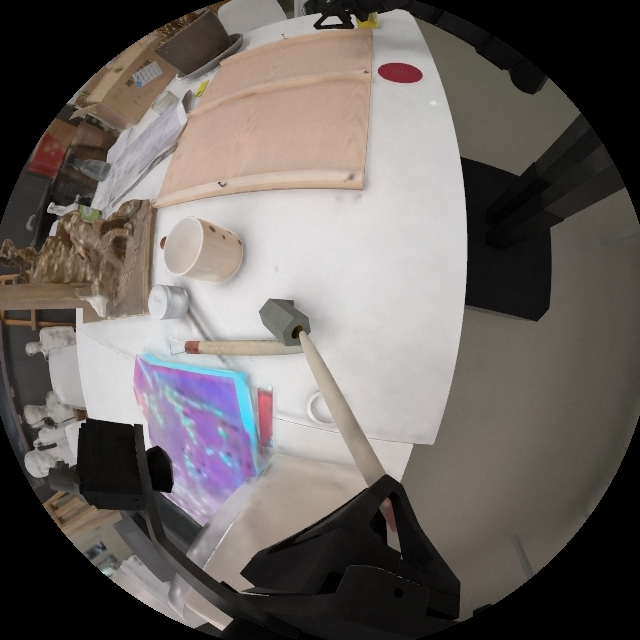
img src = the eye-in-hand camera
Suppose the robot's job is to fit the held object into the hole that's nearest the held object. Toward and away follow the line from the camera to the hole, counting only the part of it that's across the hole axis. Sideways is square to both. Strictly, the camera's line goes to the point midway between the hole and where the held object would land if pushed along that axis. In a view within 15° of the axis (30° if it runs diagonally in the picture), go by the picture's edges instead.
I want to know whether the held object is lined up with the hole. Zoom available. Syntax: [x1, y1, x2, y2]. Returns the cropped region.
[260, 280, 360, 380]
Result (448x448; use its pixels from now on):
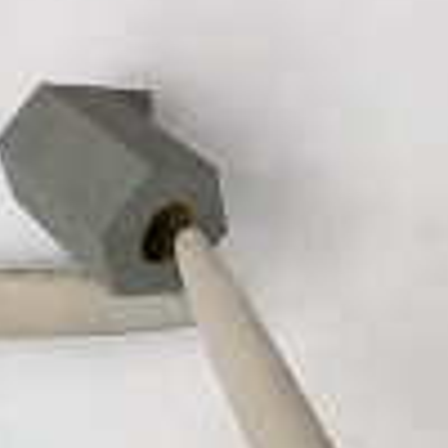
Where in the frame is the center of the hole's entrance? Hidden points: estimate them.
(166, 233)
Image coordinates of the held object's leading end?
(186, 237)
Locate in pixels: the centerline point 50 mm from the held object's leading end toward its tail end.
(258, 382)
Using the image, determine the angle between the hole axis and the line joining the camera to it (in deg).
46 degrees
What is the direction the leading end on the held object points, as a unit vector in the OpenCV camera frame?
[-0.34, -0.52, 0.78]
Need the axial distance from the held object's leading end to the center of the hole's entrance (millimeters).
6.6 mm
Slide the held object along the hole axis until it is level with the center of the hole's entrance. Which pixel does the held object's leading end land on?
(170, 224)
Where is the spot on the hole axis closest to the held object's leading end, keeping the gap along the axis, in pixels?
(182, 246)
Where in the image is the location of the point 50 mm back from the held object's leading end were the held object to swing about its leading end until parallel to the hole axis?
(328, 351)
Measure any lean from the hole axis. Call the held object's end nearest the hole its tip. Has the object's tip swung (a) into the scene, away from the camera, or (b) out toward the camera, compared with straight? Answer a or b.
a
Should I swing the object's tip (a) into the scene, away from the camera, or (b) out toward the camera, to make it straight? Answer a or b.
b
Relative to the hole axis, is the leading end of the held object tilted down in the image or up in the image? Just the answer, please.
Up
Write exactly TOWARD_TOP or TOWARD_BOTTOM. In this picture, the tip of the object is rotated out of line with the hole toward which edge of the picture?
TOWARD_TOP
